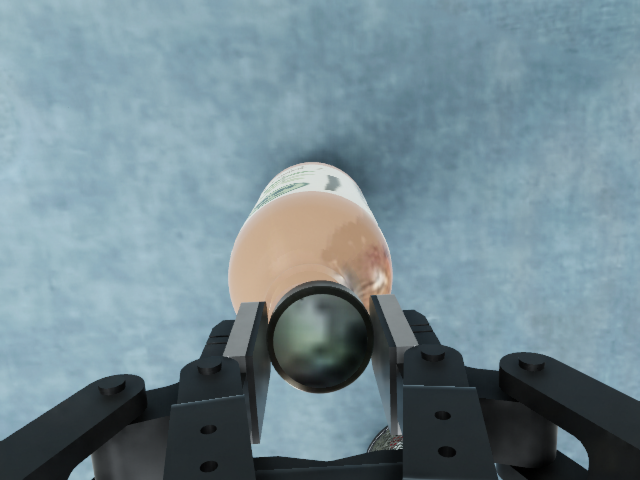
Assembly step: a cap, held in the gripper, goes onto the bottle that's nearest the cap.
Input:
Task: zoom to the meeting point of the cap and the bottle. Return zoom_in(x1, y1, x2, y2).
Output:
zoom_in(210, 240, 390, 420)
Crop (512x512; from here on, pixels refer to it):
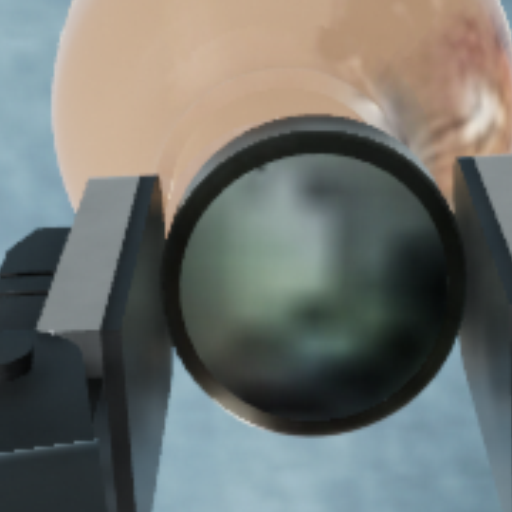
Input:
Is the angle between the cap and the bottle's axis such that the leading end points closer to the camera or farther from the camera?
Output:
Farther
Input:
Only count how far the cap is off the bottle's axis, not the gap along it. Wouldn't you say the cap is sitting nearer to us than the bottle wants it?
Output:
Yes
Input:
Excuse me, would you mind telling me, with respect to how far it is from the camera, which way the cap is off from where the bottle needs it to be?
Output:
Too near the camera
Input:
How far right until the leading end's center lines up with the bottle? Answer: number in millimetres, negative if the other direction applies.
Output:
-3
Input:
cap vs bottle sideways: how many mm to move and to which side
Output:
3 mm, left
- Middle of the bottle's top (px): (283, 232)
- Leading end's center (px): (312, 255)
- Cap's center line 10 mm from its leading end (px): (311, 275)
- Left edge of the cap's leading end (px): (167, 254)
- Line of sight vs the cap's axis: 11°
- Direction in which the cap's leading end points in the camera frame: [0.01, -0.04, 1.00]
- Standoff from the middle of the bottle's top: 8 mm
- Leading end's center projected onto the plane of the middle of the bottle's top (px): (311, 226)
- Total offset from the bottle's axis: 3 mm
